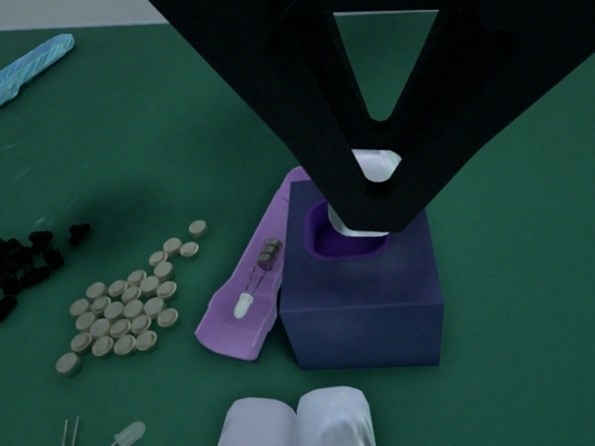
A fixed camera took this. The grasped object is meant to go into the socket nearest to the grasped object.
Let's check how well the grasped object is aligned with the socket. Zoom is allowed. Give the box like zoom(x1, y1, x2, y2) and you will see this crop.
zoom(270, 150, 470, 350)
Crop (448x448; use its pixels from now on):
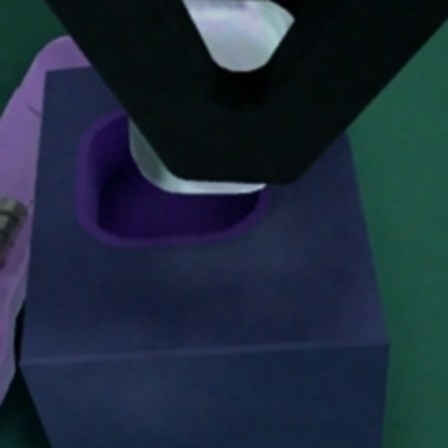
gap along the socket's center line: 6.8 mm
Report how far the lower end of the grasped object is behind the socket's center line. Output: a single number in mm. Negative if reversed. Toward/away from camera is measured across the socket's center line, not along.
-3.7
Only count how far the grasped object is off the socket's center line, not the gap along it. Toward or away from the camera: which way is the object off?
Toward the camera
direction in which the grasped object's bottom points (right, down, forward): [0.06, 0.68, 0.73]
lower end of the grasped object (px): (207, 148)
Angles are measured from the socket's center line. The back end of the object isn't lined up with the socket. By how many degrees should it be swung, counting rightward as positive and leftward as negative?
-7°
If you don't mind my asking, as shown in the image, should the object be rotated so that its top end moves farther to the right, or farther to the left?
Its top end should move 7° farther to the left.
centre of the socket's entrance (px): (170, 169)
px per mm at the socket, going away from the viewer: 5.5
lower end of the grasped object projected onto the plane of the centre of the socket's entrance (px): (211, 184)
